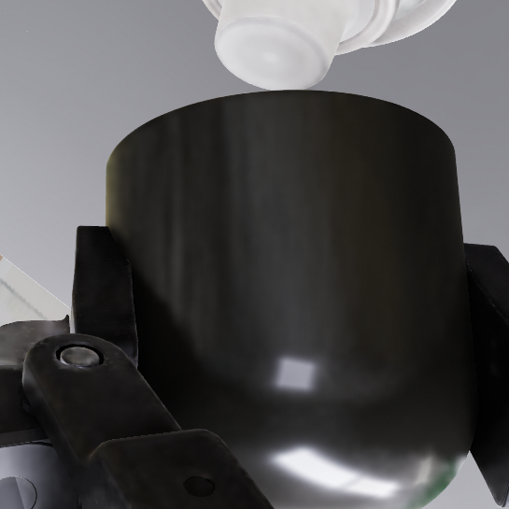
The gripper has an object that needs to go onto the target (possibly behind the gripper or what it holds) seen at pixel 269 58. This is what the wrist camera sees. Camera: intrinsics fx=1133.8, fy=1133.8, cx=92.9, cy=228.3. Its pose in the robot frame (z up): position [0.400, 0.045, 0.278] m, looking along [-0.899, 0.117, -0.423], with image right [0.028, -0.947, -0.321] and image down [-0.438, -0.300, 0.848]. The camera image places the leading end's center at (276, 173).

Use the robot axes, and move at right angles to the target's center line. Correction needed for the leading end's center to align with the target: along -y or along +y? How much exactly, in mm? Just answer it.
+y, 6.2 mm
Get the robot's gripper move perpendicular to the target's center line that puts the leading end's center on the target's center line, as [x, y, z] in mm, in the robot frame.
[10.2, 6.2, 0.0]
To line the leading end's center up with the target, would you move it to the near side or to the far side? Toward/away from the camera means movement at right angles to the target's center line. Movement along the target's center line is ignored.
near side
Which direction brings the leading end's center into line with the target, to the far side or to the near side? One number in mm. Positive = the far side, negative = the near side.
-10.2
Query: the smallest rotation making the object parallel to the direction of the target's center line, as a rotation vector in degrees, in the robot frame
[-17, 4, 0]
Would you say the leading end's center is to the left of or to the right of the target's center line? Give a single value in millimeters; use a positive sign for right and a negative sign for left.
6.2
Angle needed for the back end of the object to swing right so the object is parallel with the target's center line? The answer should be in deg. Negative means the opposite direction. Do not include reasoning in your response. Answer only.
-17
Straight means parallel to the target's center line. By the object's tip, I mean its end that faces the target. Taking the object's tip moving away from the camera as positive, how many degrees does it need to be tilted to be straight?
4°
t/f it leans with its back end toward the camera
false
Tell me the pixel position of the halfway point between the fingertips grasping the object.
(273, 283)
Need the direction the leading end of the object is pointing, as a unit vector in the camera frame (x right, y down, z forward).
[0.03, -0.92, 0.38]
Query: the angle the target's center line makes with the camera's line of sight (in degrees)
54°
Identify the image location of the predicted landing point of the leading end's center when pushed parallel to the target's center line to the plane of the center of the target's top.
(296, 107)
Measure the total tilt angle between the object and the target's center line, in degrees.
18°
